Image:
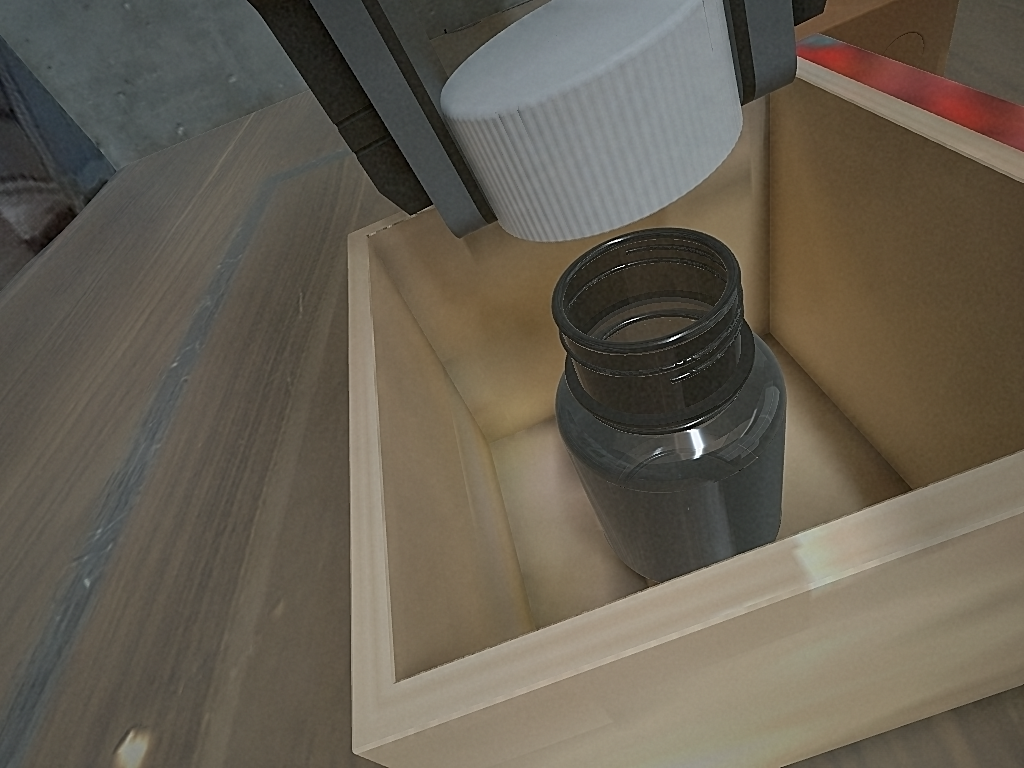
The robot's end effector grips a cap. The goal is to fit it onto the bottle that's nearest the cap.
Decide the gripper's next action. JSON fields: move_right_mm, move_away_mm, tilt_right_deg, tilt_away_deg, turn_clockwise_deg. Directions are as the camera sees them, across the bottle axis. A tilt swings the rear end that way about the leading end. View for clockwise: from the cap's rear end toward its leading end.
{"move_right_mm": 0.9, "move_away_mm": 0.3, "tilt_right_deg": 7, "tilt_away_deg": -1, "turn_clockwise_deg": 0}
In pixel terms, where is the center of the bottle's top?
(640, 281)
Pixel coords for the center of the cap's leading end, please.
(609, 161)
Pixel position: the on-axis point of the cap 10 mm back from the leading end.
(586, 95)
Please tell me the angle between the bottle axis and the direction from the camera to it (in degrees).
52
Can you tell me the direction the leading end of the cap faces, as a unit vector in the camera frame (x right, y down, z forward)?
[0.42, 0.64, 0.64]
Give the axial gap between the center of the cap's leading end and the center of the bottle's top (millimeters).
22.9
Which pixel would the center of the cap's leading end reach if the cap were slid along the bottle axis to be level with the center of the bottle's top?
(635, 283)
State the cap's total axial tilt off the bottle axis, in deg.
7
